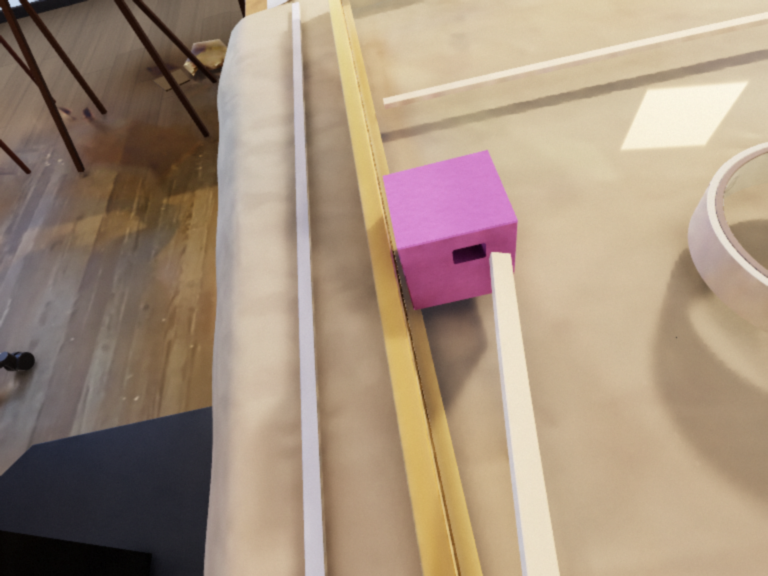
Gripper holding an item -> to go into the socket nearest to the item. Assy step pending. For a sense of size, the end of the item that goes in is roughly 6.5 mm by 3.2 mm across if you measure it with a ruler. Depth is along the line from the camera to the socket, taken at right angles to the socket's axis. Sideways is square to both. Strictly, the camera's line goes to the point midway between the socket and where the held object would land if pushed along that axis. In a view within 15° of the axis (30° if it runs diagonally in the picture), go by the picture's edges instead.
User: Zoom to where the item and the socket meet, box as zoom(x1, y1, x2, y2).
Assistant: zoom(390, 180, 540, 330)
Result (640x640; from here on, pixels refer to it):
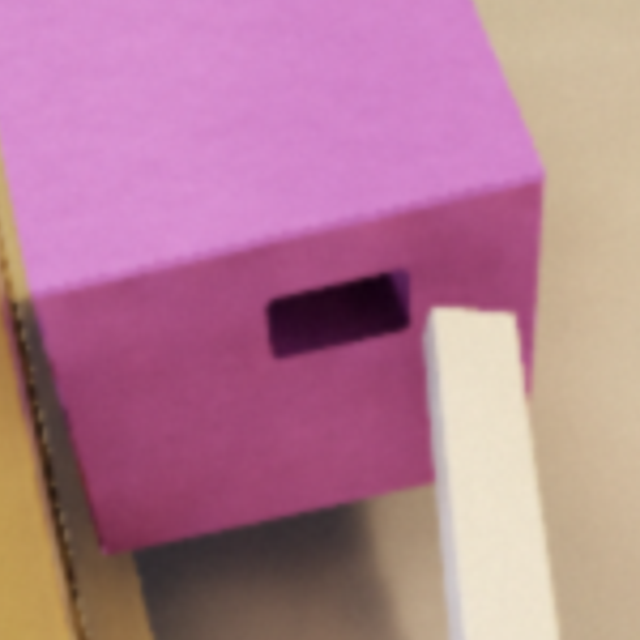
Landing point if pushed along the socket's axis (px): (440, 251)
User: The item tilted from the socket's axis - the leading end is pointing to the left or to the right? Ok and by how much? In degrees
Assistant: 8° right
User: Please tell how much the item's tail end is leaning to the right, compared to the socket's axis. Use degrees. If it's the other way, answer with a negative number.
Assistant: -8
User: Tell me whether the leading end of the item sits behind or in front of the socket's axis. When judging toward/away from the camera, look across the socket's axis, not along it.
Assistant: In front
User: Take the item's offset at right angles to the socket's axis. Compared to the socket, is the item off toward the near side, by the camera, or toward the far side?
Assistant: Toward the near side, 3.2 mm.
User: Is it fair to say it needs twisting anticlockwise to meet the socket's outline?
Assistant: Yes
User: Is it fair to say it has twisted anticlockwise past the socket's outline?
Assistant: No
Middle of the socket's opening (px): (338, 315)
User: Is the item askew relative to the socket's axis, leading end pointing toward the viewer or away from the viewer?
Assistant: Away
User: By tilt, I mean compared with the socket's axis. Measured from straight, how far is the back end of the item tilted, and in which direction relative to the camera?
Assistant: 10°, toward the camera
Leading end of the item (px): (468, 325)
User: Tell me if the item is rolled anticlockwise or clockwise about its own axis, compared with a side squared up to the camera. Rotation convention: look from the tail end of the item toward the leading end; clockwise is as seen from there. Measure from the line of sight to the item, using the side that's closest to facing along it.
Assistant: Clockwise
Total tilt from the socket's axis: 13°
